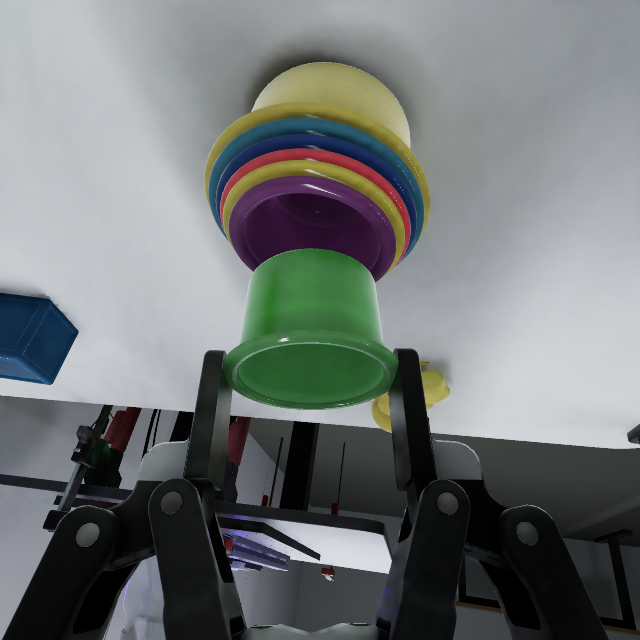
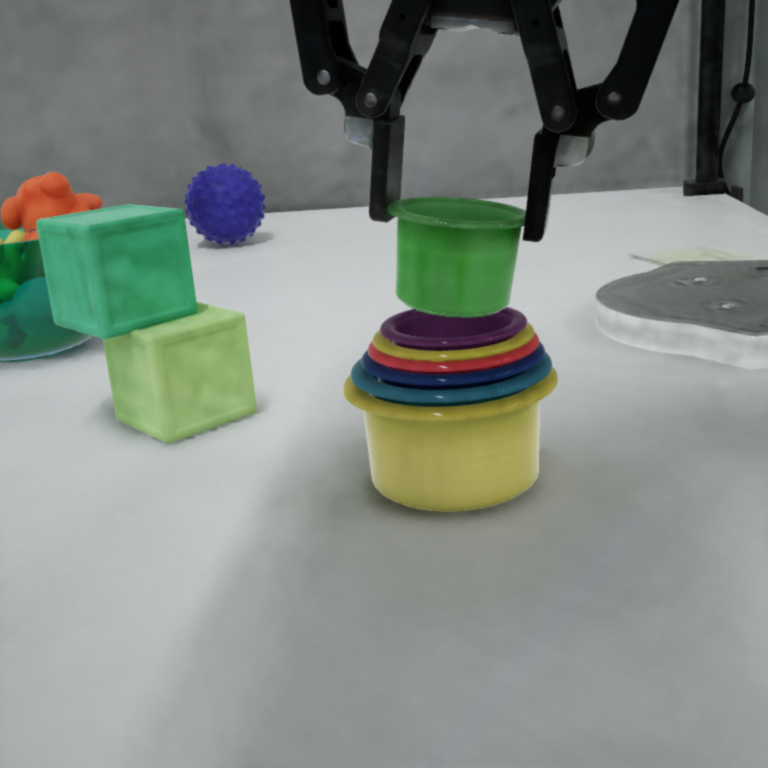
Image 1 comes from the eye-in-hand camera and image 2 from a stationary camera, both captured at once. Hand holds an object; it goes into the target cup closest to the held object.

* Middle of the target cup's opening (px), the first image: (310,249)
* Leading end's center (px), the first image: (312,285)
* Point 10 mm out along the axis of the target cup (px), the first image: (306,271)
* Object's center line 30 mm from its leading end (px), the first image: (311,361)
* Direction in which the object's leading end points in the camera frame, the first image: [0.00, -0.85, 0.53]
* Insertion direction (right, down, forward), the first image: [0.14, -0.84, 0.53]
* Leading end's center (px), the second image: (452,302)
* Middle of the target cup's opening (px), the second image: (452,319)
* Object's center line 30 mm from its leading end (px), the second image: (458,226)
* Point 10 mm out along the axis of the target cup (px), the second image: (451,295)
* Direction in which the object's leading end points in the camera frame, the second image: [-0.06, 0.93, 0.36]
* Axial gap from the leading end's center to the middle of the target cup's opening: 9 mm
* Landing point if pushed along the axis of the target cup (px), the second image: (453,325)
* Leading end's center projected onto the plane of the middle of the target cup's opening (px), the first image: (315,265)
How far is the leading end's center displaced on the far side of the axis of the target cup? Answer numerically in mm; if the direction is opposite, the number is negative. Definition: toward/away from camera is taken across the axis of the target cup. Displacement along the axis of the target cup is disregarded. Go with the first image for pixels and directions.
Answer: +8
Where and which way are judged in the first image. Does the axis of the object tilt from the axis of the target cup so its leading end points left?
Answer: Yes
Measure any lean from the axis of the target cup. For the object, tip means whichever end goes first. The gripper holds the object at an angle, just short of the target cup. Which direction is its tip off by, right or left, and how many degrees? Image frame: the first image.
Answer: Left, 8 degrees
